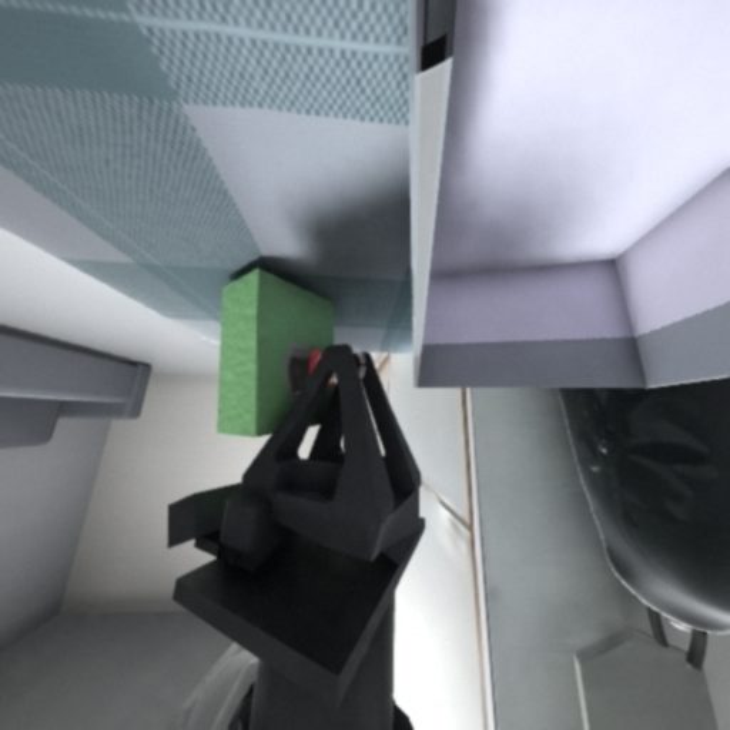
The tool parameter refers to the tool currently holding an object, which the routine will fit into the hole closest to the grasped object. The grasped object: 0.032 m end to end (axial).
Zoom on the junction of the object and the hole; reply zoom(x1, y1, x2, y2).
zoom(240, 320, 390, 470)
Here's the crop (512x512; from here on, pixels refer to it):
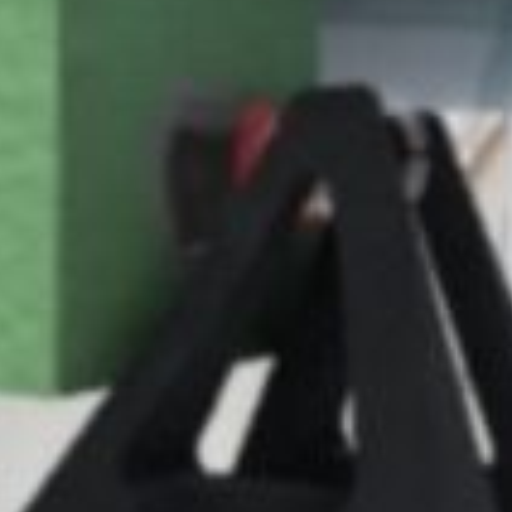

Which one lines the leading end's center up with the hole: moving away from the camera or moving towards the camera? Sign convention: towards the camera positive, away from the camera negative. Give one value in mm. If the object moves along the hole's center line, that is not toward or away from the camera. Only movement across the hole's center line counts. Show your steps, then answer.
Leading end at [274, 170], hole at [224, 175]
Gap along the axis ≈ 6.2 mm
Pushed straight in, it lands at [249, 173]
Its miss has a component of 25.5 px away from the camera
Scale that way ≈ 4.13 px/mm
Offset = 25.5 / 4.13 = 6.2 mm
Answer: 6.2

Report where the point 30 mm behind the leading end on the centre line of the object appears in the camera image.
[412, 152]

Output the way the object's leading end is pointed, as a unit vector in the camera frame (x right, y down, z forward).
[-0.83, 0.10, 0.54]

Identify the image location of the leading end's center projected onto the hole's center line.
[249, 172]
